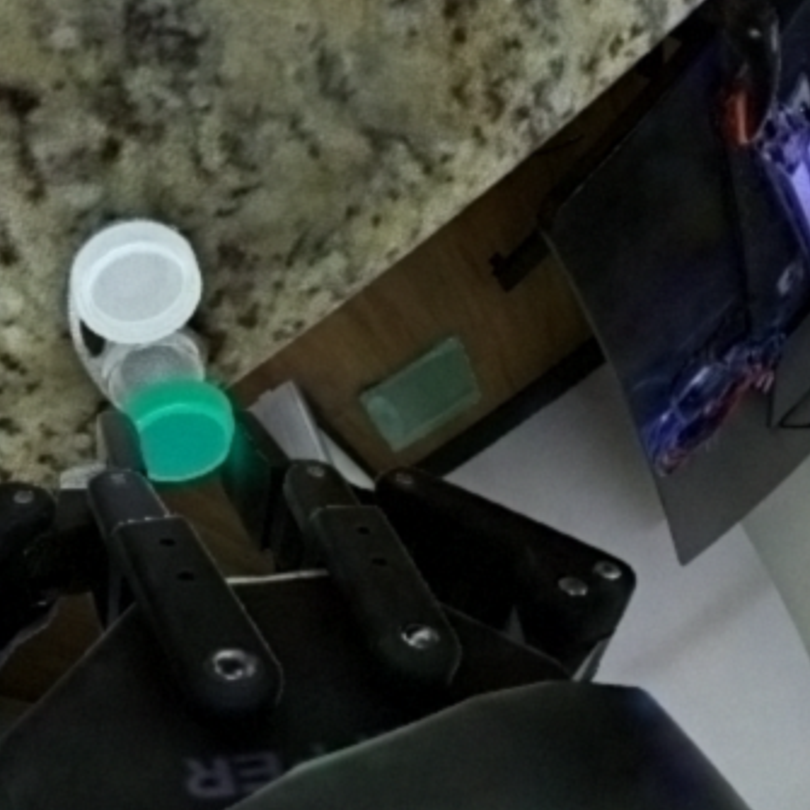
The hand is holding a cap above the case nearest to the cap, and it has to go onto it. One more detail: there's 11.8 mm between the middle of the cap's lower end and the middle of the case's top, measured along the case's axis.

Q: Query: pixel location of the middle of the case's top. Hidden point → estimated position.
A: (155, 381)

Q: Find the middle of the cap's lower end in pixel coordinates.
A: (174, 422)

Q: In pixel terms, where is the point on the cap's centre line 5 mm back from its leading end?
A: (177, 435)

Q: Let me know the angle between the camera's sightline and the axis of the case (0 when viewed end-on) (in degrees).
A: 45°

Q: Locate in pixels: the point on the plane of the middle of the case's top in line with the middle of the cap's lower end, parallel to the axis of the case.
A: (166, 391)

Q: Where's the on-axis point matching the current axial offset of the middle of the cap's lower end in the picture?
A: (163, 412)

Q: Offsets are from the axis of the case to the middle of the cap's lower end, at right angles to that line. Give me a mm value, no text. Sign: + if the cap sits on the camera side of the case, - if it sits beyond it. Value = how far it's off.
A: -4.8

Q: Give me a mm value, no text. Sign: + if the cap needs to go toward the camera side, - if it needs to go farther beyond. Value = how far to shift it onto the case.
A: 4.8

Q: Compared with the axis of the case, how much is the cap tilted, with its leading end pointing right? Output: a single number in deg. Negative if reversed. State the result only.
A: 2
